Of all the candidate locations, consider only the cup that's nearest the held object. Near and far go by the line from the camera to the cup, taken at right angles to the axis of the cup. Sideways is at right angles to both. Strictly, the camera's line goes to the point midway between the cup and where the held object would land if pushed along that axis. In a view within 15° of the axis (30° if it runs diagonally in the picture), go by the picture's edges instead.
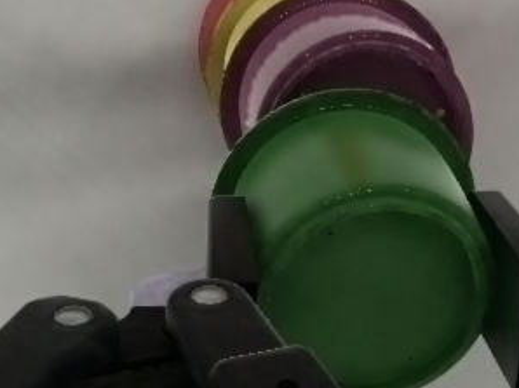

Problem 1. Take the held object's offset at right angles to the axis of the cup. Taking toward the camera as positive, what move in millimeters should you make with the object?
8.6 mm
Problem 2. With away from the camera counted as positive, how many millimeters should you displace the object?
-8.6 mm
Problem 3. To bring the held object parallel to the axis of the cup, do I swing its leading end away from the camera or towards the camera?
away
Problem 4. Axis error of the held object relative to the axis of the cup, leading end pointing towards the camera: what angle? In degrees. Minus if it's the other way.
4.6
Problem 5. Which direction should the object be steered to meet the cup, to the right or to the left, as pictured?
It should be steered to the right.
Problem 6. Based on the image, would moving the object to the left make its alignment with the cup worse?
Yes
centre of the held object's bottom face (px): (343, 215)
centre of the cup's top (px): (368, 145)
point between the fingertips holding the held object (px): (352, 236)
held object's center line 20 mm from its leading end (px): (359, 261)
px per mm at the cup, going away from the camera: 4.6
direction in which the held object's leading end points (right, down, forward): [0.00, -0.29, 0.96]
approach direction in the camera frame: [0.01, -0.21, 0.98]
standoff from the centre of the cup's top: 5.7 mm
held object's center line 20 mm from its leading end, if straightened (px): (359, 252)
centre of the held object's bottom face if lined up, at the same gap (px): (373, 153)
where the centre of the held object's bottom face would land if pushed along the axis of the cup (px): (339, 205)
